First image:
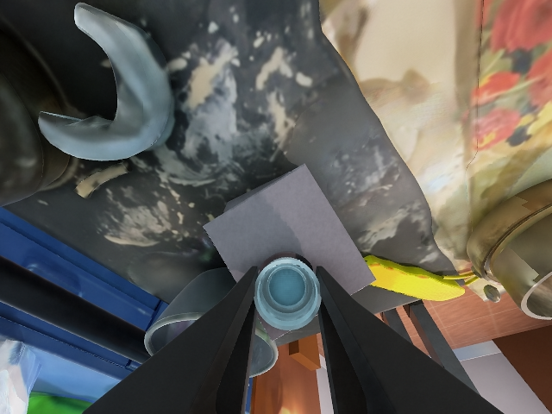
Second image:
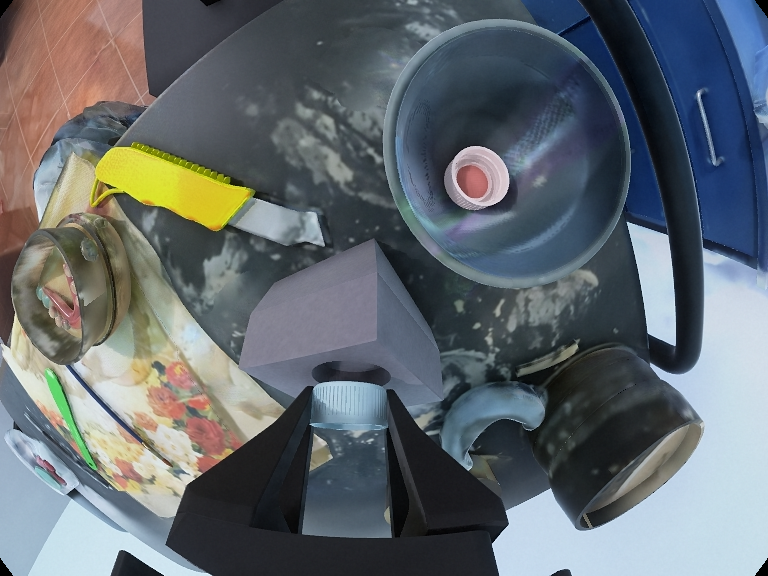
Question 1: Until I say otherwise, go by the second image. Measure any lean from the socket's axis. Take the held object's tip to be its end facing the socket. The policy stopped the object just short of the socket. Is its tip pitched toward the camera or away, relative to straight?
Its tip is pitched toward the camera.

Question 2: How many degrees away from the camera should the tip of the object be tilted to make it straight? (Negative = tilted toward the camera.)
8°

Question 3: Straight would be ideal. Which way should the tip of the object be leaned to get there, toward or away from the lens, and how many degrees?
Away from the lens, 8°
